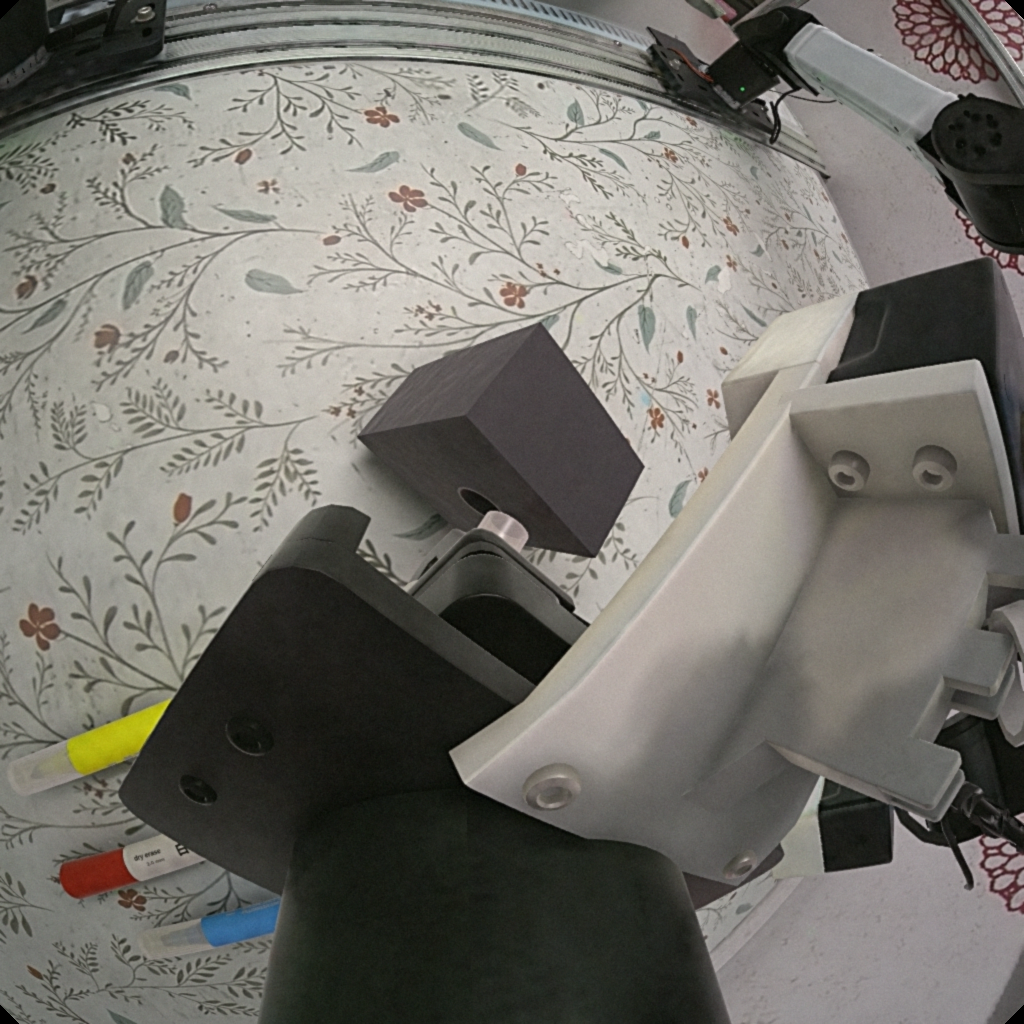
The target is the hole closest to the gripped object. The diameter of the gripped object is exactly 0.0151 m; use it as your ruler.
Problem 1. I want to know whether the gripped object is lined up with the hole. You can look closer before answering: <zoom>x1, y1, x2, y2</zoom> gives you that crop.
<zoom>400, 430, 590, 620</zoom>
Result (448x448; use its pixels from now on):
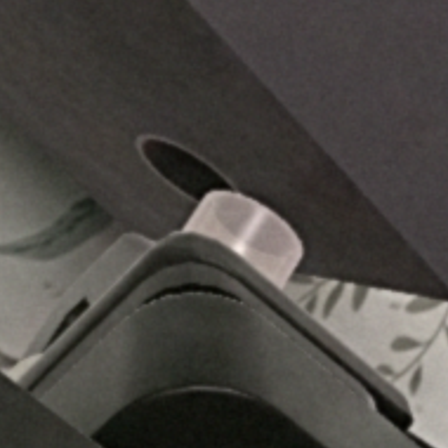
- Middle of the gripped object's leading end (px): (253, 226)
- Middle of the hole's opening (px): (190, 176)
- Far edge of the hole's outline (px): (182, 191)
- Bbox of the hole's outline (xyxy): [141, 139, 240, 211]
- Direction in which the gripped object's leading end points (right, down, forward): [0.49, -0.76, 0.43]
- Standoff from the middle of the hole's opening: 0.003 m
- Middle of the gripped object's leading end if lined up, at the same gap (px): (179, 193)
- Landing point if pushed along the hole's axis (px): (265, 208)

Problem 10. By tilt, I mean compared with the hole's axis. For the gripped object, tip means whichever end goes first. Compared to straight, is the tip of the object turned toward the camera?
No

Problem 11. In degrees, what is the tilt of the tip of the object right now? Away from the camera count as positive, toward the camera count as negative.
+5.9°

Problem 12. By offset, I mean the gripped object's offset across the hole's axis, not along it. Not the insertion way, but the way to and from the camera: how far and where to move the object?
6 mm farther from the camera

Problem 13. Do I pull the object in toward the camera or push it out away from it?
Push it out away from the camera, 6 mm.
